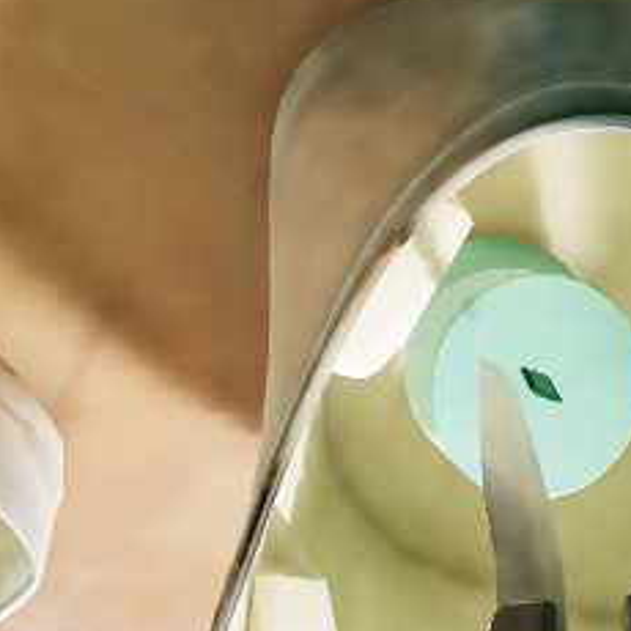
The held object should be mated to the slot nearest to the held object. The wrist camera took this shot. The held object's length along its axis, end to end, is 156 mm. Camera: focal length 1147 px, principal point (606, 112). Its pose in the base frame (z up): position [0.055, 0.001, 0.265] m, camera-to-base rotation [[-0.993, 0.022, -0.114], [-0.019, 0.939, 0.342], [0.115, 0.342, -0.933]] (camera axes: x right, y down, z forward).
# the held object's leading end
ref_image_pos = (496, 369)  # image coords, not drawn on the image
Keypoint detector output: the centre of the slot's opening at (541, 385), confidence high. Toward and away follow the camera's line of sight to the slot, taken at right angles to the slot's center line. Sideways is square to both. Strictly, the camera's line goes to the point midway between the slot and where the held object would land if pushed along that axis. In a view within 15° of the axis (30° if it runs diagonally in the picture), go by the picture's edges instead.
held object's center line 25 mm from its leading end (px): (499, 392)
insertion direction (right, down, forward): [-0.31, 0.10, 0.94]
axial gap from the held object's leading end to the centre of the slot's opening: 6.3 mm

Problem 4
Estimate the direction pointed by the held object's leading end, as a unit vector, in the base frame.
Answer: [0.00, 0.40, -0.92]

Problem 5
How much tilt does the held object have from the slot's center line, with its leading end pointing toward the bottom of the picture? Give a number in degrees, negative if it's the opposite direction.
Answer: -8

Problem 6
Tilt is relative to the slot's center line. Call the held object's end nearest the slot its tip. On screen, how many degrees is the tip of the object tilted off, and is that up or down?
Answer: 8°, up

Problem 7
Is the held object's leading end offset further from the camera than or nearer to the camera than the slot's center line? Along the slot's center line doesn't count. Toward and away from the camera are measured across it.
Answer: nearer

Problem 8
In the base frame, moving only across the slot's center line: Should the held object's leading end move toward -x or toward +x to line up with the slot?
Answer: -x

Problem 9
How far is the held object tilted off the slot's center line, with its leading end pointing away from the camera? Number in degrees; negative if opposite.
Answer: 9

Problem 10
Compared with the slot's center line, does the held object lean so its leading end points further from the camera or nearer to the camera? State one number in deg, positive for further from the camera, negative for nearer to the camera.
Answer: 9
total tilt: 12°
